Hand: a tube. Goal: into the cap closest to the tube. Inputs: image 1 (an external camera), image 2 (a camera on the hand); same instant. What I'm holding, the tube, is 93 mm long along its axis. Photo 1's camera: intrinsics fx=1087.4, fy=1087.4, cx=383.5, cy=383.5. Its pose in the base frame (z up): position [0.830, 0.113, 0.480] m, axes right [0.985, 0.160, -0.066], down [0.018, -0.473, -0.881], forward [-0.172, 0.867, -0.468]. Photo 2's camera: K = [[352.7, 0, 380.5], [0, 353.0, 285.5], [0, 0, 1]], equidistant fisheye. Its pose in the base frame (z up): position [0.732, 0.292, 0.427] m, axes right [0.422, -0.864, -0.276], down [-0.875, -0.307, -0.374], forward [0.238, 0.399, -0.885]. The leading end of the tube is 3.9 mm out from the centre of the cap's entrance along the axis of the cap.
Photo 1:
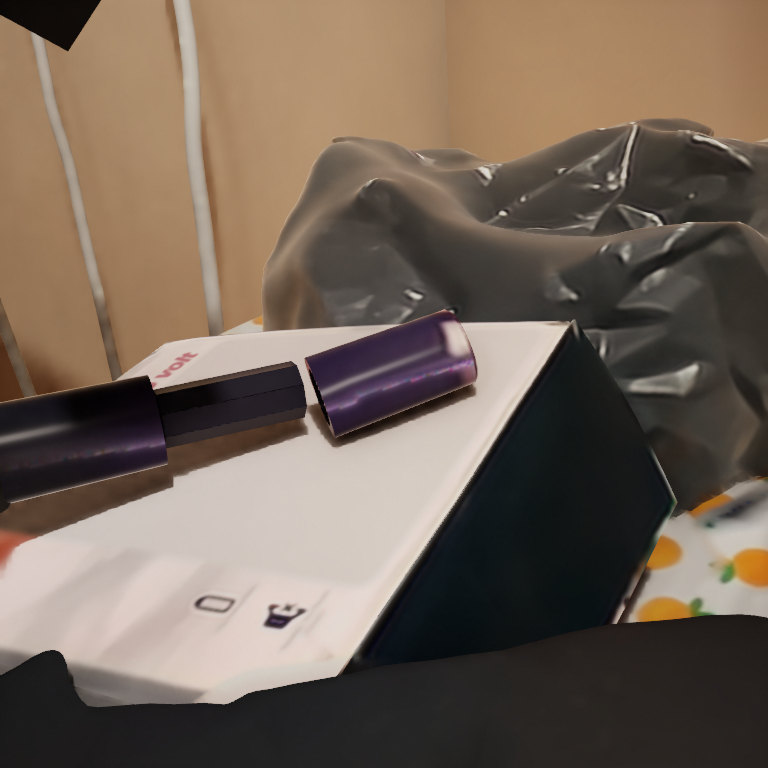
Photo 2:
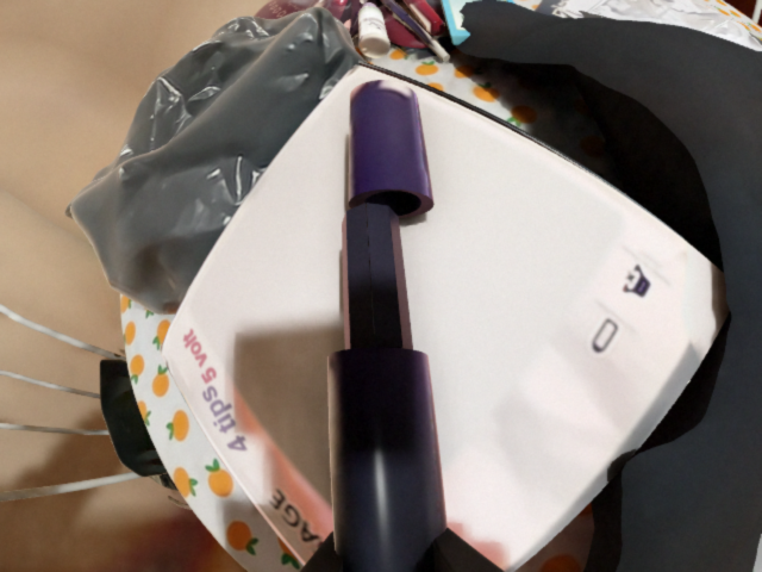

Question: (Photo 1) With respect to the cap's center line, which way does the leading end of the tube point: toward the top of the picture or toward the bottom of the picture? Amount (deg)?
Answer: 8 degrees down

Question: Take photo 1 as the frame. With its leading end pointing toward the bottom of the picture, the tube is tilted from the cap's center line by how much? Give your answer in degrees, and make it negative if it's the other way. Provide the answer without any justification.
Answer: 8

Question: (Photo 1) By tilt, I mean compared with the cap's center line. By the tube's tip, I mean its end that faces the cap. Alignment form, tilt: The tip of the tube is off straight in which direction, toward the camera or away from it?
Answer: The tip is off straight by 10° away from the camera.

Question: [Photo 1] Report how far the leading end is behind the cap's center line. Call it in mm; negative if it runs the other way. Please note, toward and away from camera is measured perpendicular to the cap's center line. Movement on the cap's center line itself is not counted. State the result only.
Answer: 4.2

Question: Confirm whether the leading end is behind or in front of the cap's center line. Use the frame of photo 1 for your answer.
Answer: Behind
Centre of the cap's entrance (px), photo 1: [319, 397]
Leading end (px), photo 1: [297, 389]
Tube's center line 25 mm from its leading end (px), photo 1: [194, 411]
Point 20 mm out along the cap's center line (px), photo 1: [238, 426]
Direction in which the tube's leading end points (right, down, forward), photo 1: [0.93, -0.20, 0.30]
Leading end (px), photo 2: [369, 220]
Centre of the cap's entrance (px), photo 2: [391, 204]
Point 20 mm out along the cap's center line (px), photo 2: [396, 283]
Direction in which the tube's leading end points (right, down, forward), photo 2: [-0.07, -0.90, 0.43]
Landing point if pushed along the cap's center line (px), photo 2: [369, 206]
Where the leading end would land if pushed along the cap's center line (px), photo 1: [313, 383]
